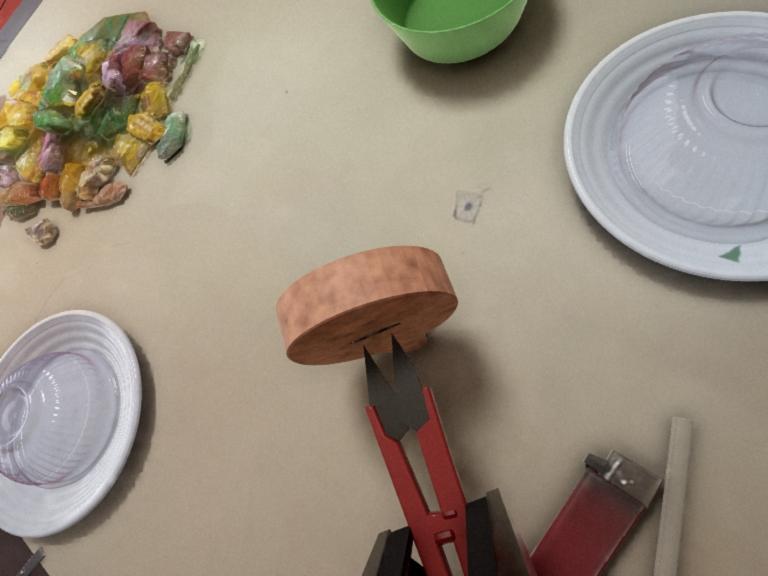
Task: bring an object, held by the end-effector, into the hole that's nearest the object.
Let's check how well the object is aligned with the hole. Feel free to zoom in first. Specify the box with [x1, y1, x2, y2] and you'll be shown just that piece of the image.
[240, 260, 530, 550]
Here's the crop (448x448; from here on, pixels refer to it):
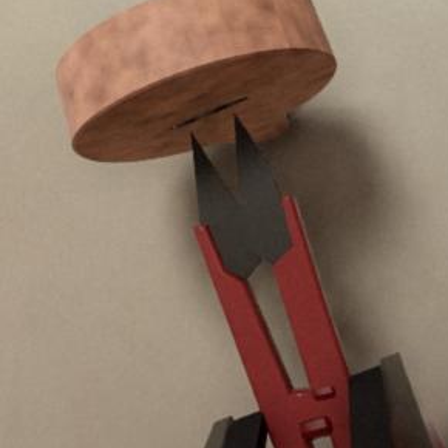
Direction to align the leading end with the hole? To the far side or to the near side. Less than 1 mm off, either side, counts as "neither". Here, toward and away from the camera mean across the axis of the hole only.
Far side
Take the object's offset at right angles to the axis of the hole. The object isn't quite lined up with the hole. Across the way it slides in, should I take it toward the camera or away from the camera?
away
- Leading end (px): (212, 121)
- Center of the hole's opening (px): (208, 113)
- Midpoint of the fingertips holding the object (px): (325, 441)
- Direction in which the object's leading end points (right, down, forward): [-0.32, -0.88, 0.34]
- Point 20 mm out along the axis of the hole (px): (233, 190)
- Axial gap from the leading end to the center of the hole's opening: 3.0 mm
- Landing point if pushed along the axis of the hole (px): (208, 110)
